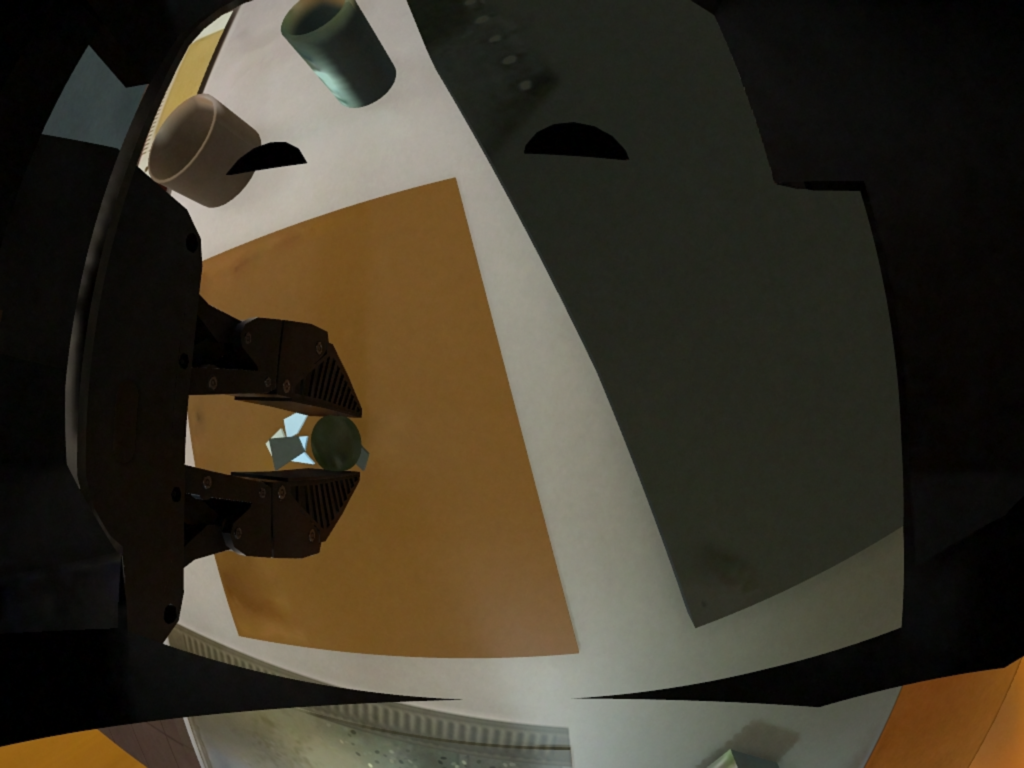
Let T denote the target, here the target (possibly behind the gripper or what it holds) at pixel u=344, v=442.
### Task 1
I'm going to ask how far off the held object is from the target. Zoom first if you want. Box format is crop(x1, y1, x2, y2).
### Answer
crop(290, 400, 400, 510)
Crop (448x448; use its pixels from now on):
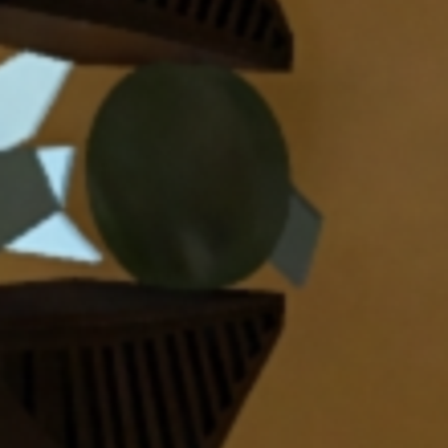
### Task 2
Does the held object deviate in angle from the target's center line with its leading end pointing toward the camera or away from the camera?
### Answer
Toward
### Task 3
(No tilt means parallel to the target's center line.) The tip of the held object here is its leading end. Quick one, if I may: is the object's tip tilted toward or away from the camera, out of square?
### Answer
Toward
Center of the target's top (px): [220, 171]
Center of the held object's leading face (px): [203, 174]
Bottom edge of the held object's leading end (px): [224, 287]
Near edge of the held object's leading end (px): [291, 156]
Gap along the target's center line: 4.9 mm
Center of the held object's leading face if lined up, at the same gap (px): [200, 175]
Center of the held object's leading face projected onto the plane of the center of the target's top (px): [223, 170]
